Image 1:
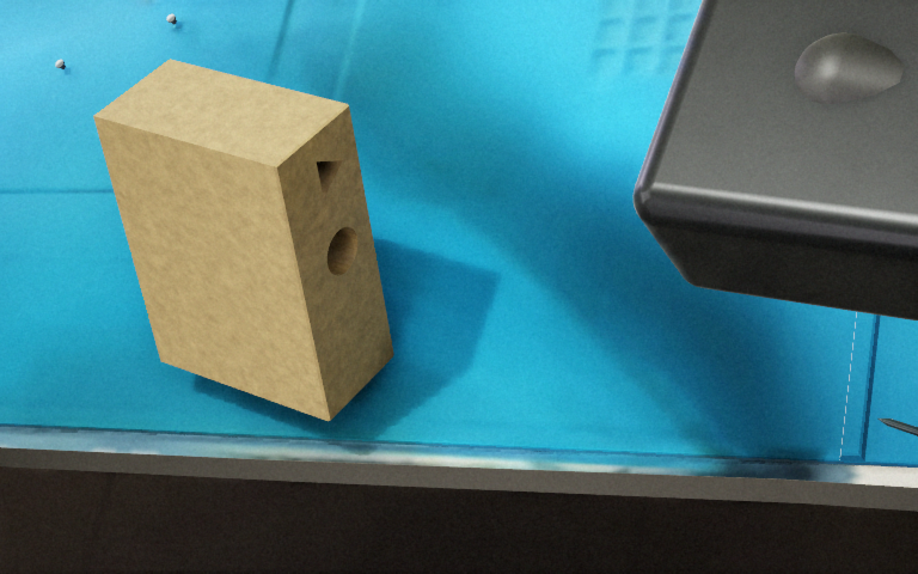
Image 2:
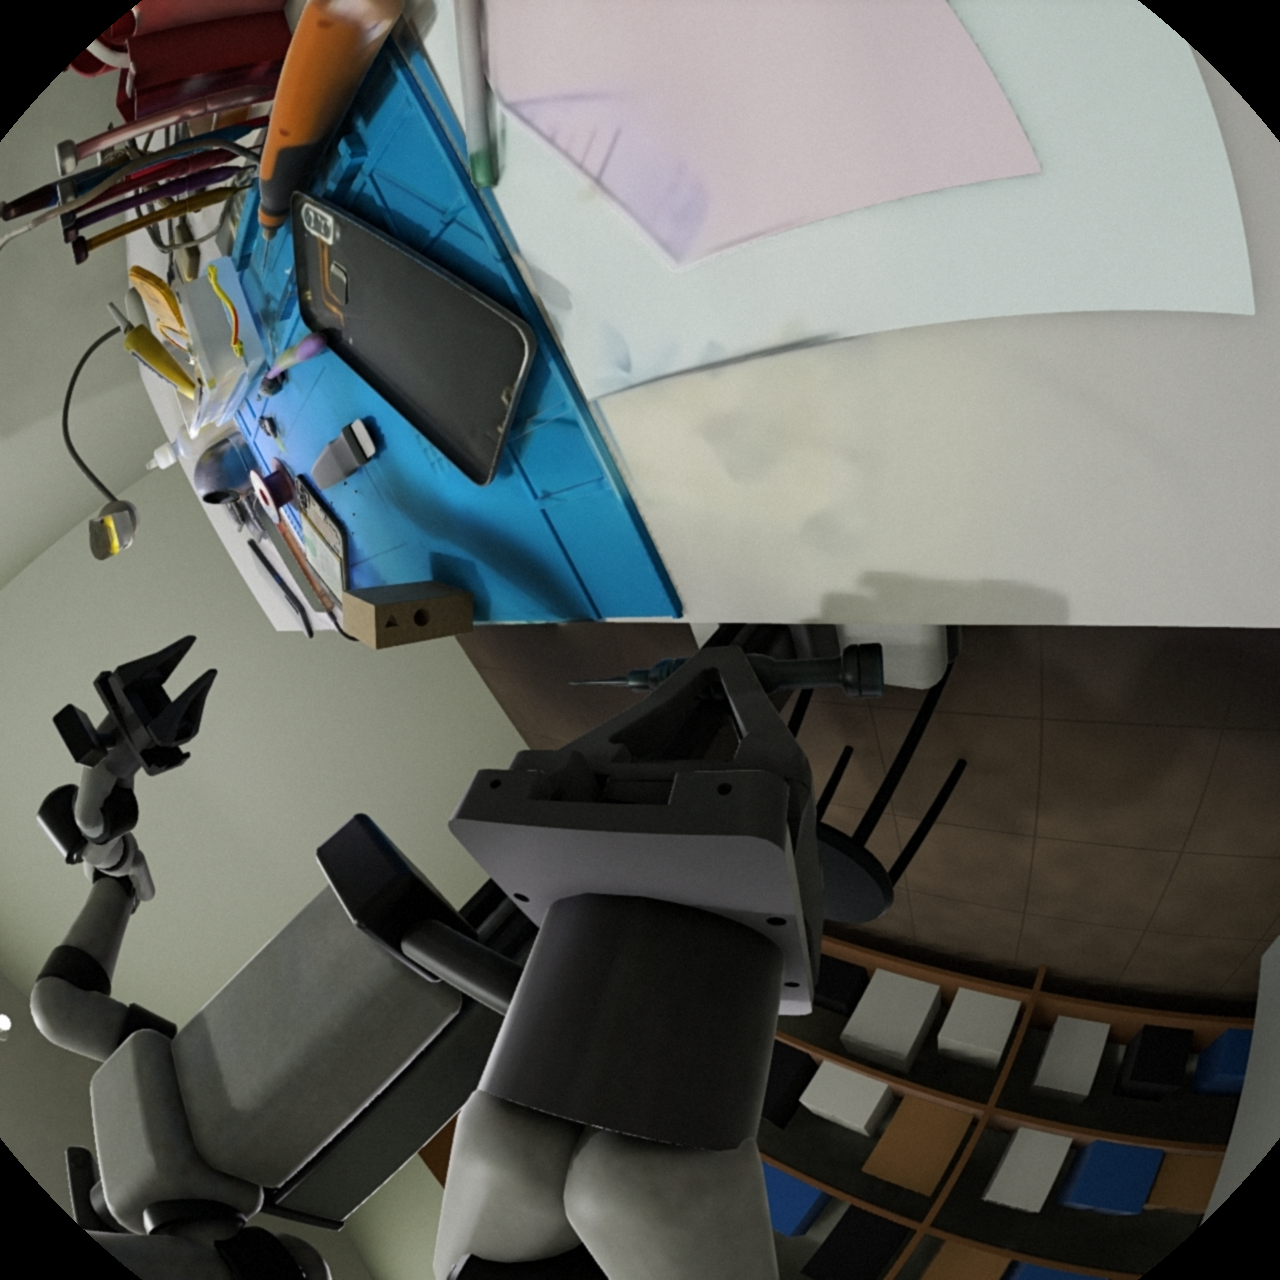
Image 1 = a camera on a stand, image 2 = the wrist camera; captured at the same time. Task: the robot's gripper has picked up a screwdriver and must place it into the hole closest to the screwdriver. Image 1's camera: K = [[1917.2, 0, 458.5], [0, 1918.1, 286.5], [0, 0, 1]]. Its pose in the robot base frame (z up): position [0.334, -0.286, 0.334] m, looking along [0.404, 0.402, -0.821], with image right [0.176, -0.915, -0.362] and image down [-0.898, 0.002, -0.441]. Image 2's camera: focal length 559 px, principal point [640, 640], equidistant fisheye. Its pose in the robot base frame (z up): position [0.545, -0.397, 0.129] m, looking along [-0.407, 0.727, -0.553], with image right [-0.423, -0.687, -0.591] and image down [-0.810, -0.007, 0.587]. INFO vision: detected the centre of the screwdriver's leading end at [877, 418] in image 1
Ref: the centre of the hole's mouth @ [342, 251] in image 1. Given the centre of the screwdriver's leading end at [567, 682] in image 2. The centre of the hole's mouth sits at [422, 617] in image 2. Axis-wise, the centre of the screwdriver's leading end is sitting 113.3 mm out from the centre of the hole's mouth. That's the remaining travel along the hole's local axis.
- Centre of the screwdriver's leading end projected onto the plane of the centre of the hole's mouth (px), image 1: [335, 254]
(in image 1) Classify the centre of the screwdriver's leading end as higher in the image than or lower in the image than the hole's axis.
Lower
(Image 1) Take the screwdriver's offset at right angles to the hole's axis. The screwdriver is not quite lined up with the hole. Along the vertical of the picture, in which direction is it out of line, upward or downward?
Downward
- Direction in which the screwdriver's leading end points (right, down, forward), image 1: [-0.94, -0.31, 0.15]
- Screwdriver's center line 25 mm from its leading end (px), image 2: [625, 681]
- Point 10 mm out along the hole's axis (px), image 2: [431, 621]
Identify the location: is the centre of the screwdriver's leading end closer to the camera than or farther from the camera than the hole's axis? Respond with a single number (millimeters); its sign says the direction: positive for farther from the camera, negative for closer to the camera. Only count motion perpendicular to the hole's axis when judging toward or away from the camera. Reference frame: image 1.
-2
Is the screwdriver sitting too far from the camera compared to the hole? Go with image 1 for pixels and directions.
No
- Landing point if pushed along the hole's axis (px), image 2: [420, 621]
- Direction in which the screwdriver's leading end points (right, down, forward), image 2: [-0.91, 0.06, 0.41]
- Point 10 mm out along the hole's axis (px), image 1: [383, 263]
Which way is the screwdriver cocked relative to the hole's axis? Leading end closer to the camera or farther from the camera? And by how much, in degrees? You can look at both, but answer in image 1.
21° closer
